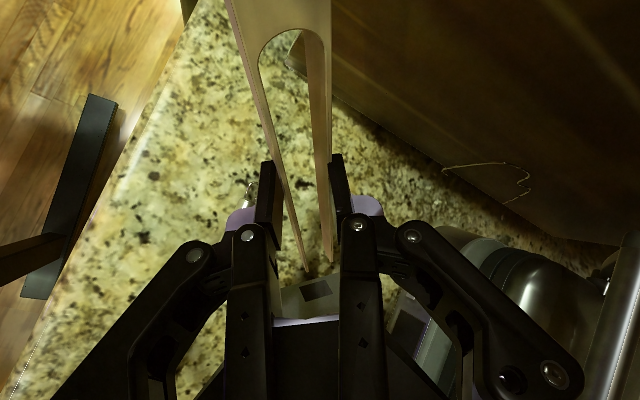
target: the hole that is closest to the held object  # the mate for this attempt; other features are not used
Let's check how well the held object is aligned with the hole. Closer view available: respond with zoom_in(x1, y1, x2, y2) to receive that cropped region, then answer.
zoom_in(220, 170, 380, 330)
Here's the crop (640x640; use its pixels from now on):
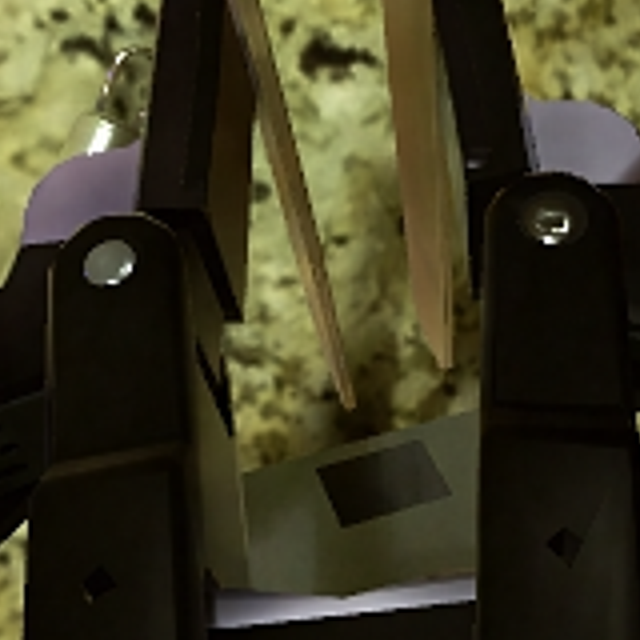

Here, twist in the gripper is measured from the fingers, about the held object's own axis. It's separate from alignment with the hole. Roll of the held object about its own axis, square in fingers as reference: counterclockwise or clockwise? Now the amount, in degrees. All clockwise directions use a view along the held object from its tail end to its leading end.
18° counterclockwise

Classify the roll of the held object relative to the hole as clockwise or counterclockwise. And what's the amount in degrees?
1° counterclockwise

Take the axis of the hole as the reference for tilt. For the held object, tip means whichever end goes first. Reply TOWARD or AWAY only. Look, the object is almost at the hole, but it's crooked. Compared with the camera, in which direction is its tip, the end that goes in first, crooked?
AWAY

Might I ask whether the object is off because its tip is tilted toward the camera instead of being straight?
No

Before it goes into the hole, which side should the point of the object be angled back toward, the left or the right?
It should be angled back toward the left.

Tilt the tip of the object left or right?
Left

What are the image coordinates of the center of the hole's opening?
(383, 481)

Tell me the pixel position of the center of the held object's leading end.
(386, 357)

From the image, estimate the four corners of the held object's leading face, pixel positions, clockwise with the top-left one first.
(320, 346), (424, 304), (453, 368), (346, 413)

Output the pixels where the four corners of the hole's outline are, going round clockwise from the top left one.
(315, 468), (420, 438), (453, 495), (341, 528)

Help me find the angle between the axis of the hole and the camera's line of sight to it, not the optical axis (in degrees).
47

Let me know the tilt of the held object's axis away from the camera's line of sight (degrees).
20

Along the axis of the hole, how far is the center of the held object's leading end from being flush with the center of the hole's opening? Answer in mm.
36 mm

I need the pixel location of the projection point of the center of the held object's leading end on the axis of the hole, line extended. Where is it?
(377, 356)

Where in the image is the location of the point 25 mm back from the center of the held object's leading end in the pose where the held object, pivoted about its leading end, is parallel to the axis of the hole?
(382, 259)

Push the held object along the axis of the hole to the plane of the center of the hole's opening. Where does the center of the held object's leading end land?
(391, 483)
